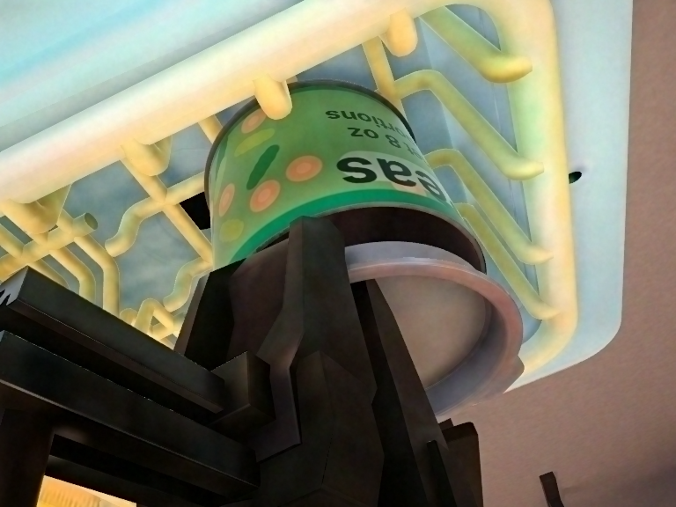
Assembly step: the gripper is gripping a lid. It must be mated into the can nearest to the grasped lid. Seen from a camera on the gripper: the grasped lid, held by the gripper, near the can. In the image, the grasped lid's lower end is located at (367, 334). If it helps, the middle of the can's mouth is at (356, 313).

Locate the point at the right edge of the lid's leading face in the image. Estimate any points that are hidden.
(491, 302)
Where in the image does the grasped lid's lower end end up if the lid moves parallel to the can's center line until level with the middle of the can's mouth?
(363, 322)
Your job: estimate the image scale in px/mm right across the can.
4.3
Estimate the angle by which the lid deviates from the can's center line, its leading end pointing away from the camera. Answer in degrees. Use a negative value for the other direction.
0
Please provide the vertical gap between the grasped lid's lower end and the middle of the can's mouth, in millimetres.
3.8 mm
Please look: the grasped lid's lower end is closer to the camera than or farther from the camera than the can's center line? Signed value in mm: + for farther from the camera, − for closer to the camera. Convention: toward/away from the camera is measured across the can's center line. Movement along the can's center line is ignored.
4.2
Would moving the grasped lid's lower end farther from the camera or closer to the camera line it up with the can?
Closer
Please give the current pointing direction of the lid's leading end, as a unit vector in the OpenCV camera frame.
[-0.15, -0.68, 0.72]
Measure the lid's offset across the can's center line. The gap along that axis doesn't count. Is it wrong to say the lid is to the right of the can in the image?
No
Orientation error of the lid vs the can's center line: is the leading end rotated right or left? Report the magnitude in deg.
Right, 4 deg
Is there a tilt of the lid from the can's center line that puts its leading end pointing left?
No
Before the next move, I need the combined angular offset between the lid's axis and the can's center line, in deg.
4 deg
